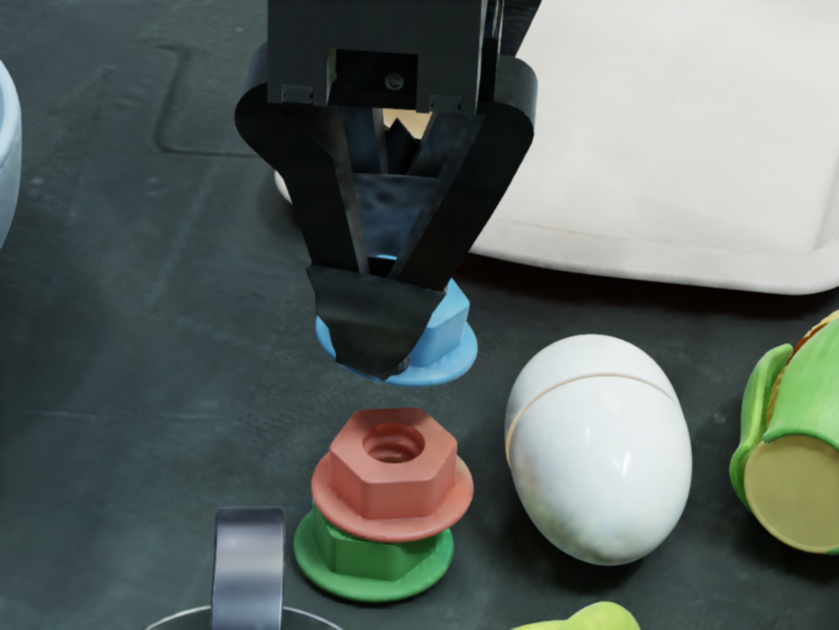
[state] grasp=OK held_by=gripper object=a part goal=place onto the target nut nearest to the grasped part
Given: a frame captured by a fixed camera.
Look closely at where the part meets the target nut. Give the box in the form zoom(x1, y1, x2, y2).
zoom(280, 230, 590, 540)
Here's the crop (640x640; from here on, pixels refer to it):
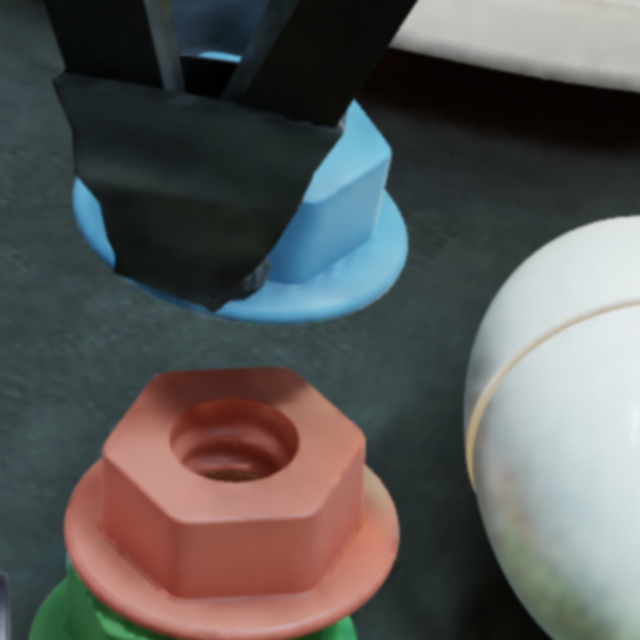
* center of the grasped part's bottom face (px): (238, 229)
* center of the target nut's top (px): (233, 440)
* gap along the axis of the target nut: 16.6 mm
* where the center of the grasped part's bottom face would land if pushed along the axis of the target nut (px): (234, 356)
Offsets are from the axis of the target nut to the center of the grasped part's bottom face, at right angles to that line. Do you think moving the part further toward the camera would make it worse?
No
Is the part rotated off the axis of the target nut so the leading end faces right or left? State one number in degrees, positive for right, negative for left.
-9
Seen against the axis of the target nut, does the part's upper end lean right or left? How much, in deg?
right, 9 deg
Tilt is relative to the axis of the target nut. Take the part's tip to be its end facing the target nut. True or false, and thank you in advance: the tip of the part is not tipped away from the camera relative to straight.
True
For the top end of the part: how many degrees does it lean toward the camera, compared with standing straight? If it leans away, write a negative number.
-3°
